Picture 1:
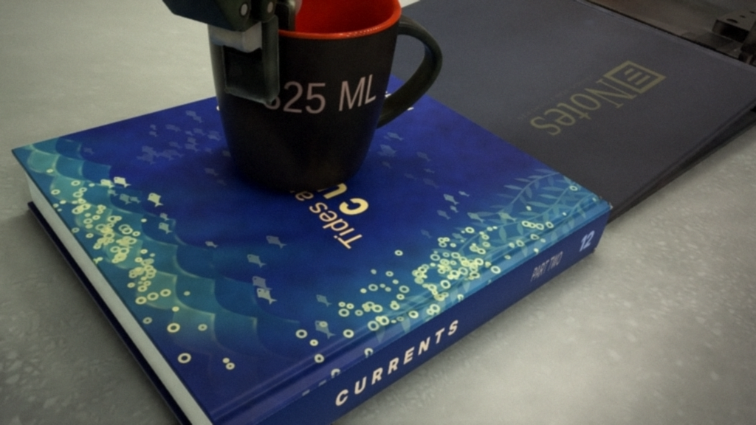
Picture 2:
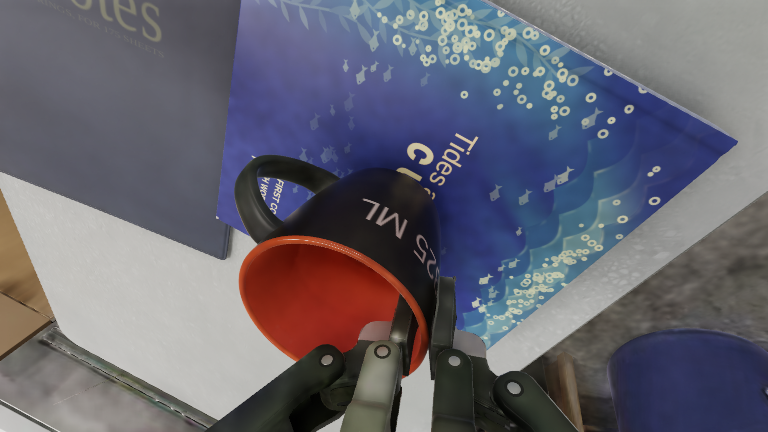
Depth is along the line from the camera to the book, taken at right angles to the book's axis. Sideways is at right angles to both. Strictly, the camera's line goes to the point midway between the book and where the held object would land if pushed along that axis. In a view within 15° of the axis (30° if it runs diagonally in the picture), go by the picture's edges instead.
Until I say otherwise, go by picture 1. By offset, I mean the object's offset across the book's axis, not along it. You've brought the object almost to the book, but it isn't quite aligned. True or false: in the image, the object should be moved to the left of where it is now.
False

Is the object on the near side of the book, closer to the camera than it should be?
No

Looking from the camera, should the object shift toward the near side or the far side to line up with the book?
Near side
